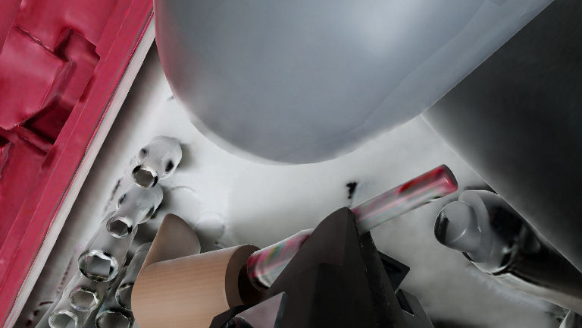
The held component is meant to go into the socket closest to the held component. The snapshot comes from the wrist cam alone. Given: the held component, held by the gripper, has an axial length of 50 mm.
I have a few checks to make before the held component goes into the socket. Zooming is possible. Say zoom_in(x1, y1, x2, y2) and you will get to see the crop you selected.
zoom_in(210, 118, 420, 328)
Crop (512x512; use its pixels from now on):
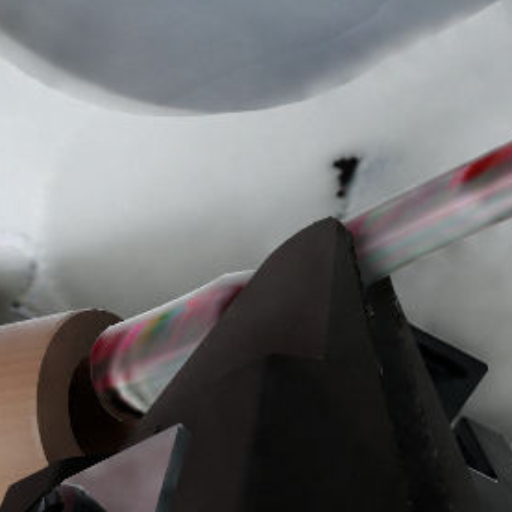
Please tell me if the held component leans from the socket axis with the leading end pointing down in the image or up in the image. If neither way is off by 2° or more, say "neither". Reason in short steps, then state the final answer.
Leading end at [117, 378]
30 mm back along its center line: [374, 258]
If it were straight, that would be at [398, 335]
The difference has a component of 80.1 px up in the image
At about 12.17 px/mm, that's 80.1 / 12.17 = 6.6 mm
Its tail end leans asin(6.6 / 30) = 13° that way, so its leading end points down in the image
Final answer: down
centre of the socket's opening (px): [104, 407]
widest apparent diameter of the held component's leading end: 99 px
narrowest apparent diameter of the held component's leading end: 60 px
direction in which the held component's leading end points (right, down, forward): [-0.76, 0.46, 0.45]
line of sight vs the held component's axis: 52°
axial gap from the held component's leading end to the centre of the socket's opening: 2.3 mm
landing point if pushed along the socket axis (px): [99, 381]
